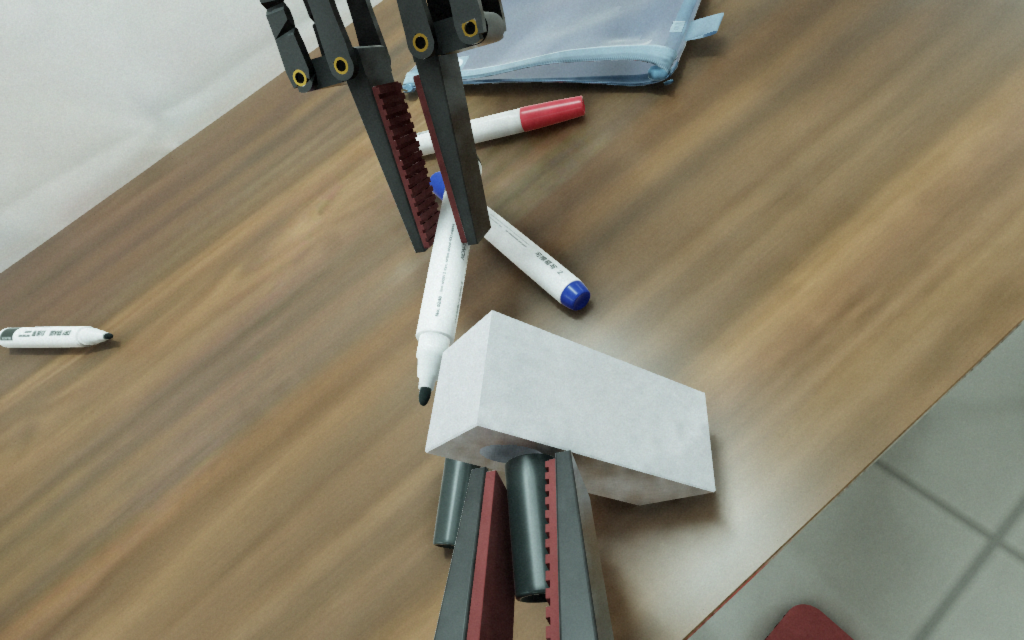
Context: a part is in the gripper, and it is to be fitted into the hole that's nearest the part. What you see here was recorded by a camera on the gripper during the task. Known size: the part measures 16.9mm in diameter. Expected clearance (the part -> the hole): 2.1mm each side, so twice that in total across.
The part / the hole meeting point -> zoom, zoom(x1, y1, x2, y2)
zoom(390, 390, 600, 600)
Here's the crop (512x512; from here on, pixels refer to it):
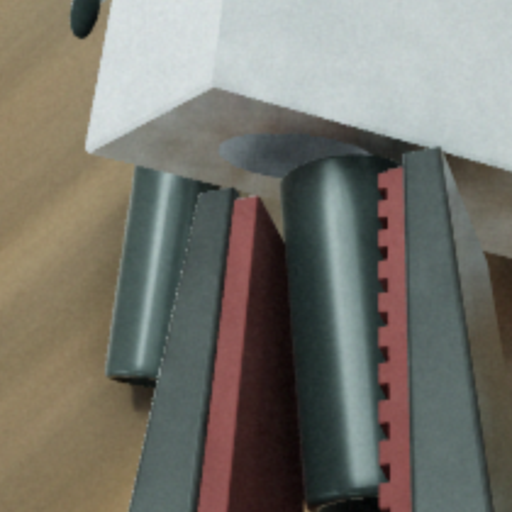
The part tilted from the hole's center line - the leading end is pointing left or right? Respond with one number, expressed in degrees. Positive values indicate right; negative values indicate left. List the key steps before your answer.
Leading end at (344, 180)
30 mm back along its center line: (366, 431)
If it were straight, that would be at (325, 436)
The difference has a component of 39.9 px right
At about 8.67 px/mm, that's 39.9 / 8.67 = 4.6 mm
Its tail end leans asin(4.6 / 30) = 9° that way, so its leading end points left
So: -9
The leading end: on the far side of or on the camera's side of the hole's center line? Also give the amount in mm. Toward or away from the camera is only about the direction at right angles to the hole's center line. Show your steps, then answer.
Leading end at (344, 180), hole at (297, 158)
Gap along the axis ≈ 2.4 mm
Pushed straight in, it lands at (345, 161)
Its miss has a component of 1.2 px towards the camera
Scale that way ≈ 2.2 px/mm
Offset = 1.2 / 2.2 = 0.5 mm
So: 0.5 mm to the camera's side
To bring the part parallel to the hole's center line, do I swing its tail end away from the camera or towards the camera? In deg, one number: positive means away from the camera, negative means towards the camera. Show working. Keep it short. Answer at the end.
If it were straight, the part would be seen about 75° from end-on
It's seen about 68° from end-on
Its tail end leans 75 - 68 = 7° towards the camera, so its leading end points away from the camera
So: 7
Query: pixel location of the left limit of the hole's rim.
(217, 151)
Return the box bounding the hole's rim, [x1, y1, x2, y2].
[217, 132, 378, 181]
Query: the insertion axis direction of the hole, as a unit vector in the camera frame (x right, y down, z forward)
[0.09, -0.85, 0.51]
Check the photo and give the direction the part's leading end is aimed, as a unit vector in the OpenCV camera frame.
[-0.06, -0.79, 0.61]
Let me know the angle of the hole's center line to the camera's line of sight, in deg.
74
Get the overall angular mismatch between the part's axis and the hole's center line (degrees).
11
